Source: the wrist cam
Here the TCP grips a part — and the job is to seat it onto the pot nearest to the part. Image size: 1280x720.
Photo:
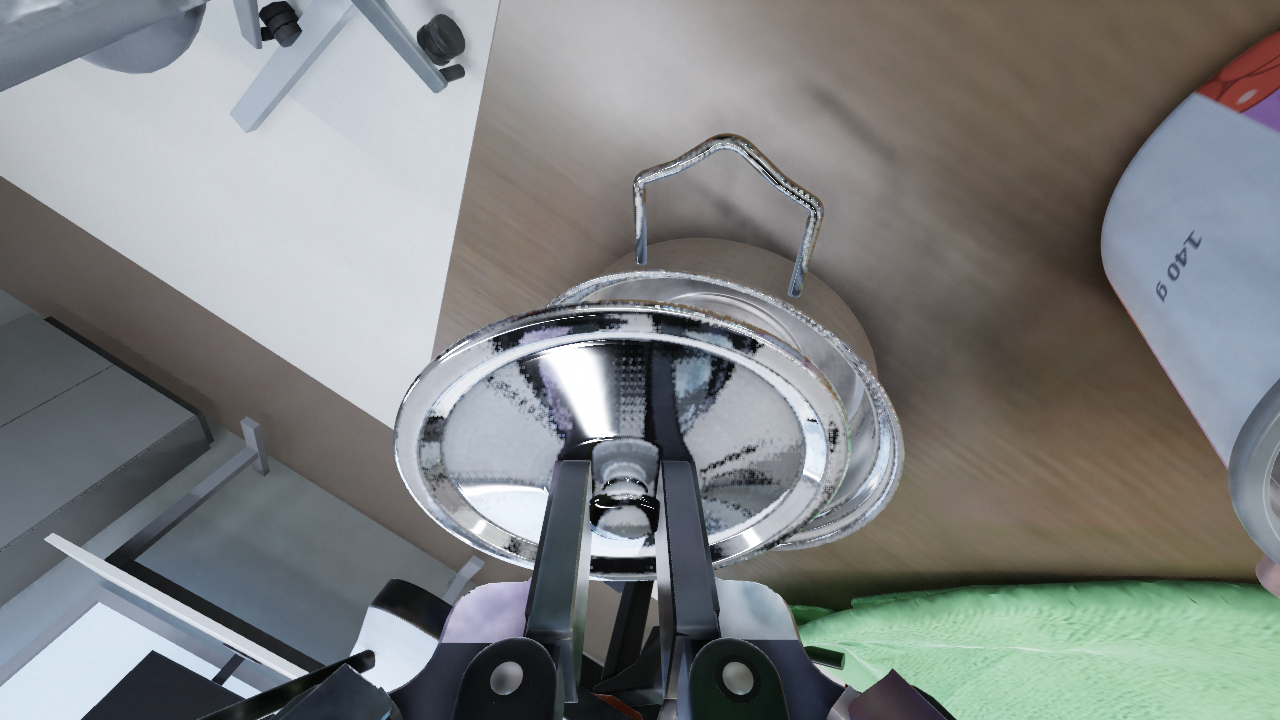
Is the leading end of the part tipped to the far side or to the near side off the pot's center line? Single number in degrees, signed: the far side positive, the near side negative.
5

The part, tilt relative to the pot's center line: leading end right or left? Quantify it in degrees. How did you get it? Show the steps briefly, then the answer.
Leading end at x=624, y=472
10 mm back along its center line: x=624, y=512
If it were straight, that would be at x=607, y=509
The difference has a component of 16.7 px right
At about 4.66 px/mm, that's 16.7 / 4.66 = 3.6 mm
Its tail end leans asin(3.6 / 10) = 21° that way, so its leading end points left
=> left, 21 degrees

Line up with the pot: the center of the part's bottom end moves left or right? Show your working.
Leading end at x=624, y=472, pot at x=686, y=439
Gap along the axis ≈ 19.5 mm
Pushed straight on, it lands at x=653, y=413
Its miss has a component of 40.7 px left
Scale that way ≈ 3.85 px/mm
Offset = 40.7 / 3.85 = 10.6 mm
=> right

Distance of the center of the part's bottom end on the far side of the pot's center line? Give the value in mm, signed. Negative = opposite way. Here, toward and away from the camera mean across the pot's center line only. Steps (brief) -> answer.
Leading end at x=624, y=472, pot at x=686, y=439
Gap along the axis ≈ 19.5 mm
Pushed straight on, it lands at x=653, y=413
Its miss has a component of 10.1 px to the near side
Scale that way ≈ 2.4 px/mm
Offset = 10.1 / 2.4 = 4.2 mm
=> -4.2

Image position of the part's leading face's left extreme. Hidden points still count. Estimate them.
x=432, y=446

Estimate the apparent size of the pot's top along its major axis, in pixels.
400 px

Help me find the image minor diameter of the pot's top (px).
256 px

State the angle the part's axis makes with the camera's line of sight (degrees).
55 degrees

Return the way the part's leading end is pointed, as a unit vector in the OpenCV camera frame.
[-0.01, -0.66, 0.75]

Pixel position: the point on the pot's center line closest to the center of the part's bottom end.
x=662, y=501
